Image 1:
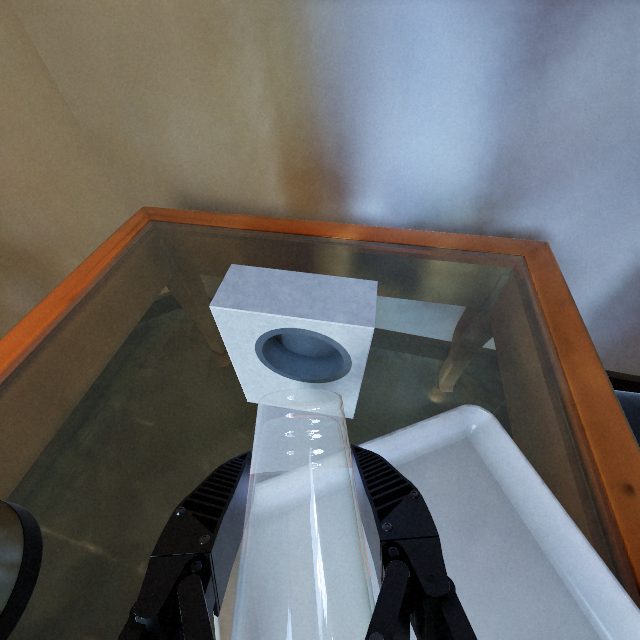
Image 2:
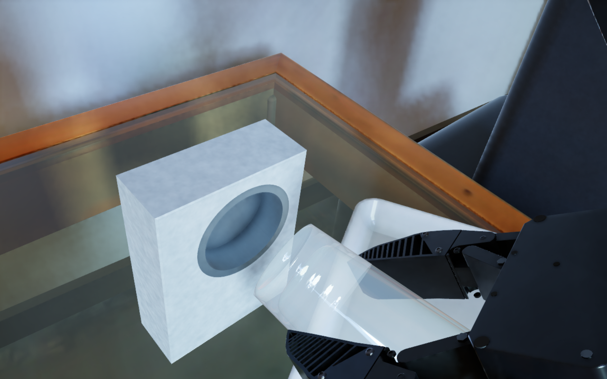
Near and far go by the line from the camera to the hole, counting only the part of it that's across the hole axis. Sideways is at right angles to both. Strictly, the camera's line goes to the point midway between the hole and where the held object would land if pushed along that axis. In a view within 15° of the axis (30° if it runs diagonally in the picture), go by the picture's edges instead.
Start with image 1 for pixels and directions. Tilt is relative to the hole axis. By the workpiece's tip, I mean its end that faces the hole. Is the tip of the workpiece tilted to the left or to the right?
The tip is tilted to the left.
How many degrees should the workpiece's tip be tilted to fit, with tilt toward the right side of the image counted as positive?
14°
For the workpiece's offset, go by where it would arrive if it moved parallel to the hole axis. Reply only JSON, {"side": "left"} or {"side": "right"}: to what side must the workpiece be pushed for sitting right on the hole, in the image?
{"side": "left"}
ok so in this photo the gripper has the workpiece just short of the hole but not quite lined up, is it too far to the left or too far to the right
too far to the right
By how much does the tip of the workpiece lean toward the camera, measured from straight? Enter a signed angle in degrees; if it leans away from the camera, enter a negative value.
10°
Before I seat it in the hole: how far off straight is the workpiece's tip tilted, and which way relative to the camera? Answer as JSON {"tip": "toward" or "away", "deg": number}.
{"tip": "toward", "deg": 10}
